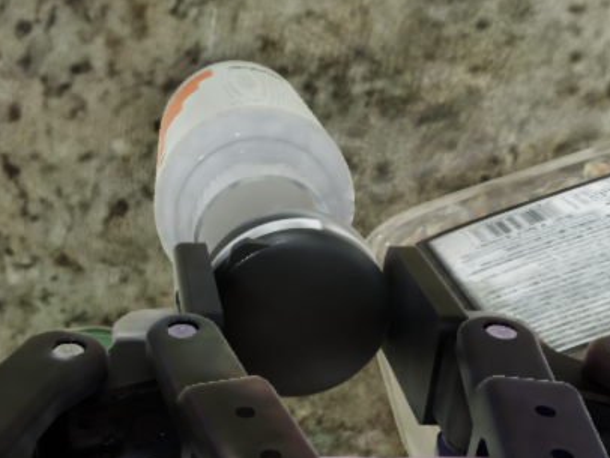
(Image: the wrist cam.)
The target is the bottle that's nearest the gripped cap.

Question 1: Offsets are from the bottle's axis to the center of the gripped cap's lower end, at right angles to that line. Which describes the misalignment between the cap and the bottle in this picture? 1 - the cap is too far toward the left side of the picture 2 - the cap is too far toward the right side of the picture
2
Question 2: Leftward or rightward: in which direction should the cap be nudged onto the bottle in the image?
Leftward
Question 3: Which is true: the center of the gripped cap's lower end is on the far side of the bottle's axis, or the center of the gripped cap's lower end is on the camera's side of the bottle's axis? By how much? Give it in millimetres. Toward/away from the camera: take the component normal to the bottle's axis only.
Far side, 10.3 mm
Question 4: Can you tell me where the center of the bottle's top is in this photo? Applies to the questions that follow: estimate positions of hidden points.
[263, 243]
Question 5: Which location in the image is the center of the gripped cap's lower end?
[287, 290]
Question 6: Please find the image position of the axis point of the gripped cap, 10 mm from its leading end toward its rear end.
[293, 313]
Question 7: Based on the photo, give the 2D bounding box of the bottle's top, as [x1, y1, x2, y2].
[192, 174, 335, 307]
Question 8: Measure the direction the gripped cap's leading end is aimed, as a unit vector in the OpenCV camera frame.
[-0.01, -0.52, 0.85]
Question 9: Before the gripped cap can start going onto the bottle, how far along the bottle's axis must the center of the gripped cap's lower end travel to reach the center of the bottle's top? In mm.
5.1 mm
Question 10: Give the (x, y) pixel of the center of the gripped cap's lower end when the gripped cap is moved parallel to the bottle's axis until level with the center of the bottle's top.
[284, 281]
